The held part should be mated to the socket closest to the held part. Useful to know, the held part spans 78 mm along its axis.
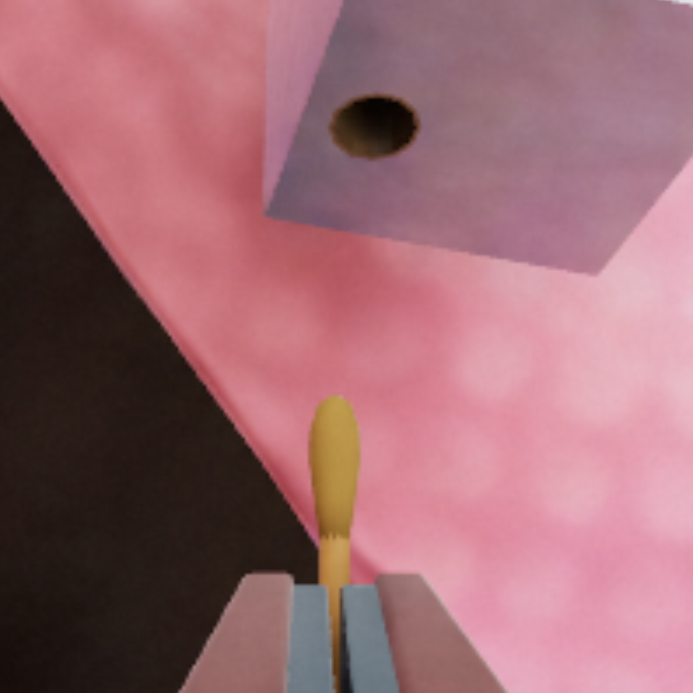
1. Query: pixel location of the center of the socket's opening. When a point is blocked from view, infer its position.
[374, 127]

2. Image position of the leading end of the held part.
[334, 396]

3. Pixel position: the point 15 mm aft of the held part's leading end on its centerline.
[334, 556]

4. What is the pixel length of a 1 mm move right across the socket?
9.6

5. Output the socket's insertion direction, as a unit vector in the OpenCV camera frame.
[0.01, -0.94, 0.35]

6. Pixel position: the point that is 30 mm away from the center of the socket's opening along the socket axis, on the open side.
[378, 377]

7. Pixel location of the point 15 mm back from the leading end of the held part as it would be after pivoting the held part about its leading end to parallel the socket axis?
[334, 544]

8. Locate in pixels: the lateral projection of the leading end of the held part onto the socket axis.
[378, 412]

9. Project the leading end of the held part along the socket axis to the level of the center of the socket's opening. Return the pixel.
[334, 107]

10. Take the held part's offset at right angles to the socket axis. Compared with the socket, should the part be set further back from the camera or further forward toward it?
Further back

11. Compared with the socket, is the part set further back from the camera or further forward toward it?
Further forward

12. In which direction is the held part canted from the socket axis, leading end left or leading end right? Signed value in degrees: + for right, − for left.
0

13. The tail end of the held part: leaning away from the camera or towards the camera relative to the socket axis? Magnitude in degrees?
14 degrees away

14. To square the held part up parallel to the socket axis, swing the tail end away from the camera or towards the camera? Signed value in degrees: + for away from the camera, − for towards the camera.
-14

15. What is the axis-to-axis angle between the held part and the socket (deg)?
14
